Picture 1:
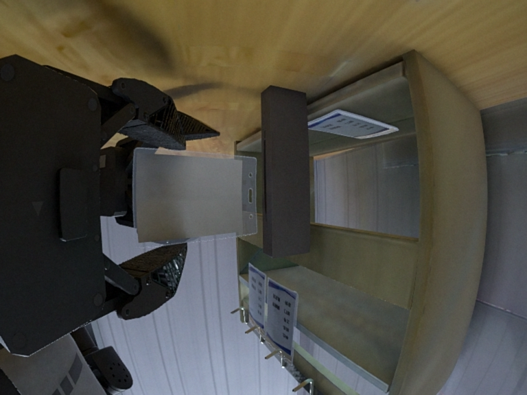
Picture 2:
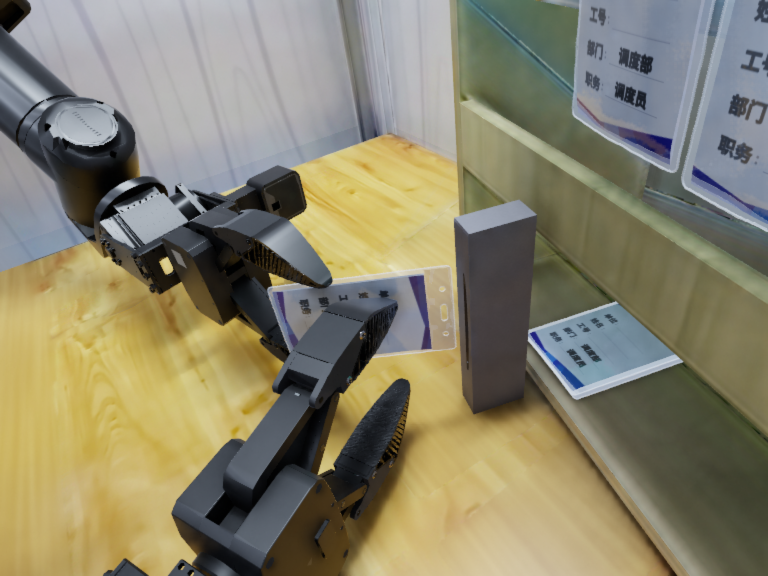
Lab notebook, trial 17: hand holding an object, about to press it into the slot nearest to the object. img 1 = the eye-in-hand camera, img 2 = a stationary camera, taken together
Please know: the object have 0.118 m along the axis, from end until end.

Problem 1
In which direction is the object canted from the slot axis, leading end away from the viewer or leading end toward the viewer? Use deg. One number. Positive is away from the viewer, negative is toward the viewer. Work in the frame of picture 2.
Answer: -11
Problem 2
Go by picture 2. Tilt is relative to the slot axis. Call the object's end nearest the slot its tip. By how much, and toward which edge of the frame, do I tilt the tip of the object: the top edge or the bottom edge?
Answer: 11° toward the top edge
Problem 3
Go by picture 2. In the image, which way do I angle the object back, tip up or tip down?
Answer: Tip up
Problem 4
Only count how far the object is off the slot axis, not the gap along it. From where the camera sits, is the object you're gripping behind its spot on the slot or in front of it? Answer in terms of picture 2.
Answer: In front
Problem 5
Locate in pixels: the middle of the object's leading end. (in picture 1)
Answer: (256, 195)
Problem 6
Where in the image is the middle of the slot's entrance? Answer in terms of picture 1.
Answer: (264, 175)
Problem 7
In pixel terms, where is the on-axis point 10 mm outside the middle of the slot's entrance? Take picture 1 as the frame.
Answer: (255, 175)
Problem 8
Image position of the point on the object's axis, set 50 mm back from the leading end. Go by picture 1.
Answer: (211, 196)
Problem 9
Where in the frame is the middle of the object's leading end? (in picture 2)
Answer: (454, 310)
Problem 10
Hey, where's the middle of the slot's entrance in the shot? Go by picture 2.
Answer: (466, 327)
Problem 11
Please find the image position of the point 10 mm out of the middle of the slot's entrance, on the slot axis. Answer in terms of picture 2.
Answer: (453, 331)
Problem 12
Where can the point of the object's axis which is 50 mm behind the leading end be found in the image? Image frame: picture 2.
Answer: (379, 319)
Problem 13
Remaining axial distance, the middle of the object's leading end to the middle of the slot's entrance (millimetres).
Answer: 9 mm
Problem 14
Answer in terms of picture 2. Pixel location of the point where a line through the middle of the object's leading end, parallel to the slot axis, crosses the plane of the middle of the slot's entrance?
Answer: (466, 306)
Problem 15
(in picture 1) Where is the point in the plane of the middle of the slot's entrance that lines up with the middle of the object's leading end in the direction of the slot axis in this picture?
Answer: (264, 195)
